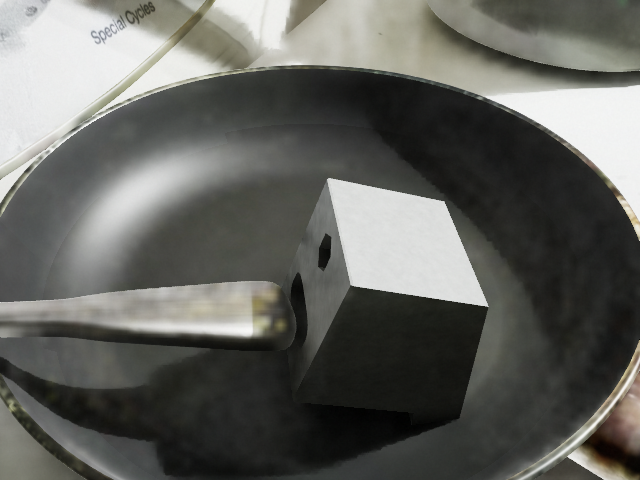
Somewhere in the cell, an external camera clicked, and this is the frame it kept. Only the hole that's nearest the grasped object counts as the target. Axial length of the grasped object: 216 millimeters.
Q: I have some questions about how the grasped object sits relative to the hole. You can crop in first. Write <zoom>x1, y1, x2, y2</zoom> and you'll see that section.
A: <zoom>40, 100, 420, 480</zoom>
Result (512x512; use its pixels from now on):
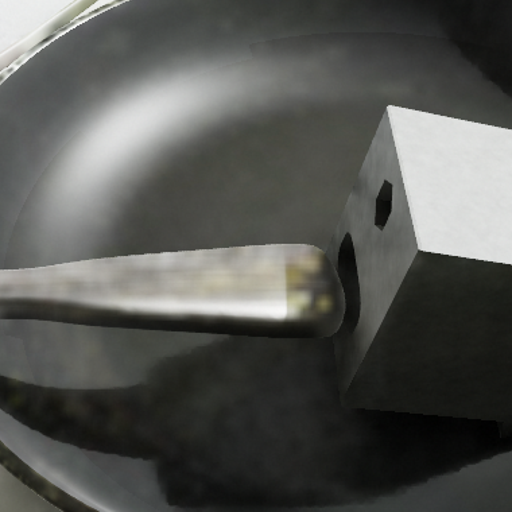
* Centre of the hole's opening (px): (348, 282)
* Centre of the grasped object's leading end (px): (341, 289)
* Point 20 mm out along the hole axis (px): (254, 269)
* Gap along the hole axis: 0.8 mm
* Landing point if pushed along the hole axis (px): (345, 289)
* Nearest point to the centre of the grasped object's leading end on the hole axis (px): (345, 281)
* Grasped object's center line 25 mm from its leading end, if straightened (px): (224, 273)
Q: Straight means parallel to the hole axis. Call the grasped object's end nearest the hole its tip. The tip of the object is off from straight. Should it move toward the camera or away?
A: toward
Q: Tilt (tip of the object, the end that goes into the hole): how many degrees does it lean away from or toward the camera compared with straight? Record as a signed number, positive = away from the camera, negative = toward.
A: 2.8°
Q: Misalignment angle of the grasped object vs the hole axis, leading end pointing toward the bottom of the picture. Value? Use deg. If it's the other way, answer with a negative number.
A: -8.2
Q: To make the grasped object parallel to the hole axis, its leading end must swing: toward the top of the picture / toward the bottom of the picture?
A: Down
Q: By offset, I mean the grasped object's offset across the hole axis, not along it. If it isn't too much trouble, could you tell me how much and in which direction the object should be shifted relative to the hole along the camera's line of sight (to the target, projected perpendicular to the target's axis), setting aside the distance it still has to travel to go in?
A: 1.6 mm toward the camera
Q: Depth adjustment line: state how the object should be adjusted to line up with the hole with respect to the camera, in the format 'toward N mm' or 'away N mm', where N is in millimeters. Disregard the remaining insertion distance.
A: toward 1.6 mm
